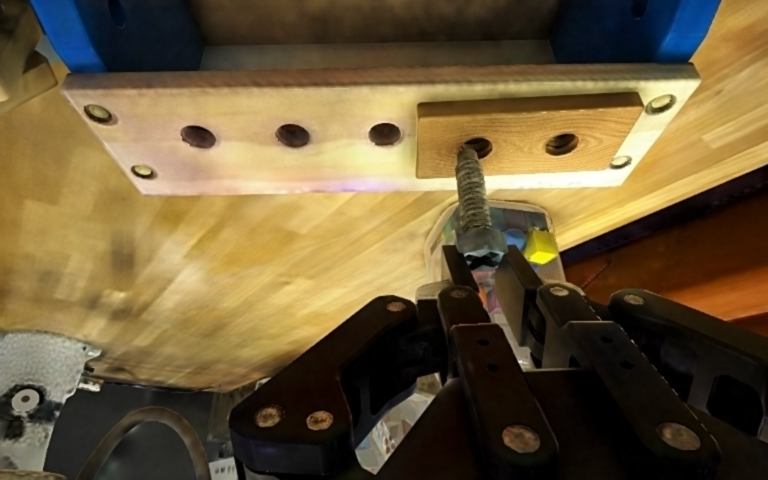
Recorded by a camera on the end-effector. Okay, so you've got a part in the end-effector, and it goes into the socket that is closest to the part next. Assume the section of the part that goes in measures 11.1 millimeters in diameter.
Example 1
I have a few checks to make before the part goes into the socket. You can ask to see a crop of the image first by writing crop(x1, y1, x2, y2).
crop(400, 140, 540, 280)
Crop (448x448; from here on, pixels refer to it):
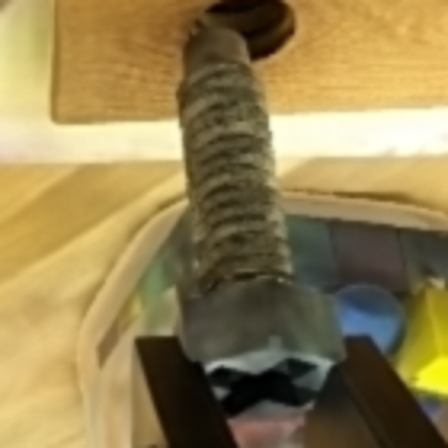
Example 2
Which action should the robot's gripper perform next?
Move the part 4.1 mm to the right. Then slide it straight in.
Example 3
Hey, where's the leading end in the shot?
[213, 45]
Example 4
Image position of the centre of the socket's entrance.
[243, 30]
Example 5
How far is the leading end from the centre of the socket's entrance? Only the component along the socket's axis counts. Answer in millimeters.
1.9 mm
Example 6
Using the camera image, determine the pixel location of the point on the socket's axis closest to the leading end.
[245, 41]
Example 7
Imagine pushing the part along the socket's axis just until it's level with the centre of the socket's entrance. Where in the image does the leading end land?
[211, 34]
